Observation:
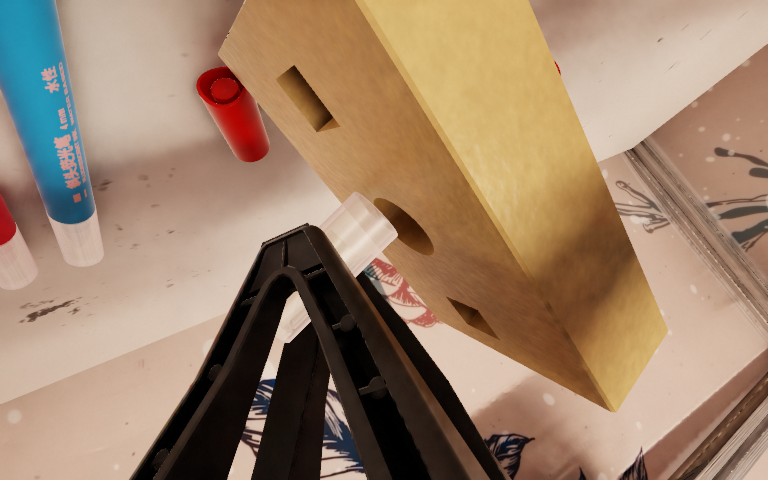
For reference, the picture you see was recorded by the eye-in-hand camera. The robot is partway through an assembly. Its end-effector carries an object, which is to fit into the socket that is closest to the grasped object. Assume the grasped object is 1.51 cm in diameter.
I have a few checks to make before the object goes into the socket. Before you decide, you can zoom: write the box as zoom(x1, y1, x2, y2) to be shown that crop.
zoom(210, 110, 480, 380)
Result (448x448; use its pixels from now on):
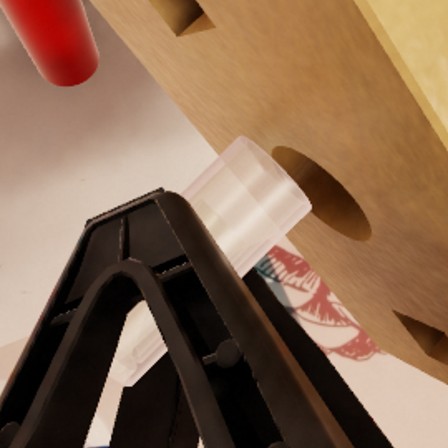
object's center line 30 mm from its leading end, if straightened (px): [129, 322]
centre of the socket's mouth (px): [320, 195]
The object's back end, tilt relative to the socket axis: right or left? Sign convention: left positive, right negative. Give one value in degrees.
1
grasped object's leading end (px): [276, 172]
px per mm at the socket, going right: 6.8
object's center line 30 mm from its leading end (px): [128, 317]
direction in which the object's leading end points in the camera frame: [0.70, -0.70, 0.10]
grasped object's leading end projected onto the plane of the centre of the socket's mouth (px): [283, 164]
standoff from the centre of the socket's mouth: 0.17 cm
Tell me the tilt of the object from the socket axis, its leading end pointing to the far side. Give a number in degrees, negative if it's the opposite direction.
-9
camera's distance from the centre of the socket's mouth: 9.8 cm
